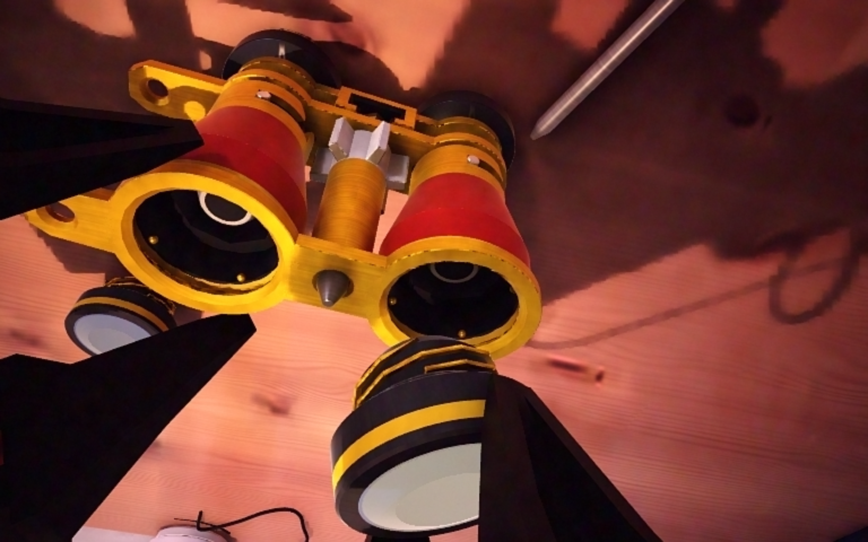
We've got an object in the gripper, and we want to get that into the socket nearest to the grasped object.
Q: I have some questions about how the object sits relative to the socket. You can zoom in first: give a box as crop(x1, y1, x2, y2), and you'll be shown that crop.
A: crop(220, 82, 680, 542)
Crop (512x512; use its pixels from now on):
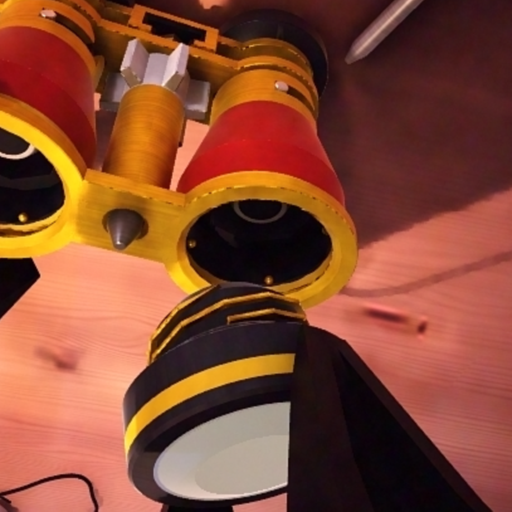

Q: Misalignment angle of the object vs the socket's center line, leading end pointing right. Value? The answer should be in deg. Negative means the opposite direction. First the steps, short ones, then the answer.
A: Leading end at (223, 317)
30 mm back along its center line: (250, 432)
If it were straight, that would be at (212, 434)
The difference has a component of 37.4 px right
At about 4.75 px/mm, that's 37.4 / 4.75 = 7.9 mm
Its rear end leans asin(7.9 / 30) = 15° that way, so its leading end points left
=> -15

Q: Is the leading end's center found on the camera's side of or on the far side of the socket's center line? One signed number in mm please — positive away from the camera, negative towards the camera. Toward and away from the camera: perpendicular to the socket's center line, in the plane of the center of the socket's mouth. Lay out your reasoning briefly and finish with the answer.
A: Leading end at (223, 317), socket at (258, 258)
Gap along the axis ≈ 23.5 mm
Pushed straight in, it lands at (229, 245)
Its miss has a component of 10.7 px towards the camera
Scale that way ≈ 2.44 px/mm
Offset = 10.7 / 2.44 = 4.4 mm
=> -4.4

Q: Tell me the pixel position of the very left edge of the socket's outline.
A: (177, 252)

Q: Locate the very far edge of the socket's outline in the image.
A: (253, 306)

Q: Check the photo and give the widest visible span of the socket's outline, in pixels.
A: 161 px

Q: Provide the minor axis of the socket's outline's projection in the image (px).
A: 105 px

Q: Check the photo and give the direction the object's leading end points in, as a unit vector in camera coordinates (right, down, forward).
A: [-0.21, -0.69, 0.69]

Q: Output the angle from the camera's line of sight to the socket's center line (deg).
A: 49 deg
